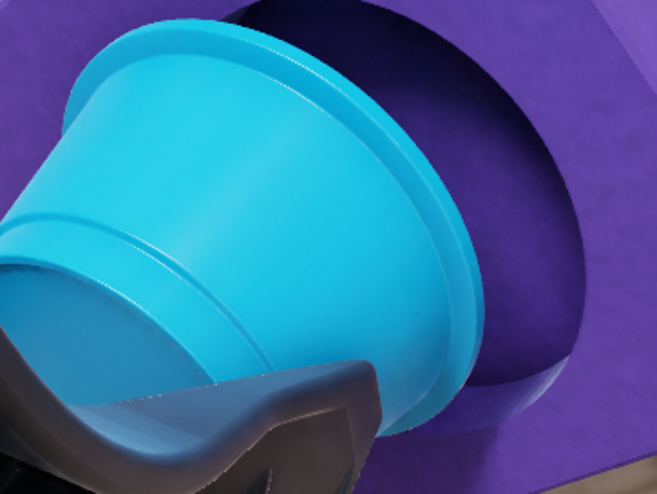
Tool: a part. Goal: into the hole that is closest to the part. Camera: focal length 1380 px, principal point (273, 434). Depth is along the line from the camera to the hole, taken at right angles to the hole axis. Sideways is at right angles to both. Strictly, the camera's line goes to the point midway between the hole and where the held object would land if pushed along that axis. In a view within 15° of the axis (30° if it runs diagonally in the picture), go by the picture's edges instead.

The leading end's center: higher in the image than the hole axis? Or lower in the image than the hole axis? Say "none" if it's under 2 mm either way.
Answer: Higher
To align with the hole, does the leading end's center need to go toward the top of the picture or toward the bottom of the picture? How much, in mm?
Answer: Down, 8.4 mm
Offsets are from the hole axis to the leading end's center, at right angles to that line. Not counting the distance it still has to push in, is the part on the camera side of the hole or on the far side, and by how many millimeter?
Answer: On the far side, 7.4 mm.
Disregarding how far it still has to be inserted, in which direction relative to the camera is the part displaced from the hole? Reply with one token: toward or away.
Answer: away
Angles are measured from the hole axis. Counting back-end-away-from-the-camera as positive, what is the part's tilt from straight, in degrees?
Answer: 4 degrees
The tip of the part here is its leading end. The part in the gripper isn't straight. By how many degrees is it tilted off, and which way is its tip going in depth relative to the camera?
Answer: 4°, tip toward the camera
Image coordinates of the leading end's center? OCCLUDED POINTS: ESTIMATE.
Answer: (266, 242)
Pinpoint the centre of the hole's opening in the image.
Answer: (356, 233)
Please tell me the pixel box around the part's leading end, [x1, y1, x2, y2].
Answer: [71, 18, 485, 427]
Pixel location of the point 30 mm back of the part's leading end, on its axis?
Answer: (154, 361)
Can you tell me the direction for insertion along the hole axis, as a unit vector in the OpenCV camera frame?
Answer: [0.55, -0.57, 0.61]
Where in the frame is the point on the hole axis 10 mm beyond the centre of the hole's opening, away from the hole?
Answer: (322, 264)
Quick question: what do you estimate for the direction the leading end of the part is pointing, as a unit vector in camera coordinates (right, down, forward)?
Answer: [0.53, -0.65, 0.54]
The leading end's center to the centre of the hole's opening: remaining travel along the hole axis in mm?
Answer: 8.8 mm
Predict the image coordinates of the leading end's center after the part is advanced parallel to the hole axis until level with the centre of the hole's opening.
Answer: (296, 215)
